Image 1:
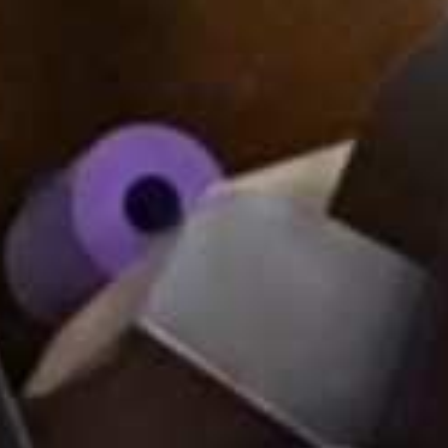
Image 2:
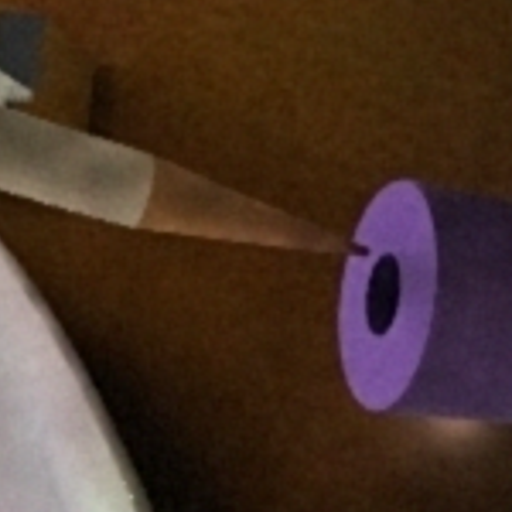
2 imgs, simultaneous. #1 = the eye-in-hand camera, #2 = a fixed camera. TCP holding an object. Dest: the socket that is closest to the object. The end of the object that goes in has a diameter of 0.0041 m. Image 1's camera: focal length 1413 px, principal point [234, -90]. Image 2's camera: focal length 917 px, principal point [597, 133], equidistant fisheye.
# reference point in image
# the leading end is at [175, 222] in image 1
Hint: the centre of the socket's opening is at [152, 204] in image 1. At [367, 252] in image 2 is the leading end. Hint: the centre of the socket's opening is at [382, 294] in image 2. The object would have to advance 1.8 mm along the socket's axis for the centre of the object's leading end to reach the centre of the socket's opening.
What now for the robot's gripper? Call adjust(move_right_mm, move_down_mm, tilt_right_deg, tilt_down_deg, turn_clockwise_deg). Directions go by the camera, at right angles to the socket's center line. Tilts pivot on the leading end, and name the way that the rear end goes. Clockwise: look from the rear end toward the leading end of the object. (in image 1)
adjust(-2.5, -2.4, 3, -7, 0)
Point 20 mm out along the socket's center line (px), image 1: [205, 167]
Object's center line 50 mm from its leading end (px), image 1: [321, 186]
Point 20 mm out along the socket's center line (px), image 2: [157, 256]
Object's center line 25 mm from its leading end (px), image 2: [91, 175]
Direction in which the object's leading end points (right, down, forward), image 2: [0.71, 0.29, 0.65]
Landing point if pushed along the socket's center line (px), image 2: [387, 255]
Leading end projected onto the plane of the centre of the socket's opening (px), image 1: [171, 225]

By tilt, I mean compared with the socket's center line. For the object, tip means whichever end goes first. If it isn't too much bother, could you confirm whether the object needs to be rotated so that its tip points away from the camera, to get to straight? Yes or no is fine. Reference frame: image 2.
No

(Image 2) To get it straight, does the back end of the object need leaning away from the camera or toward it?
Away from the camera
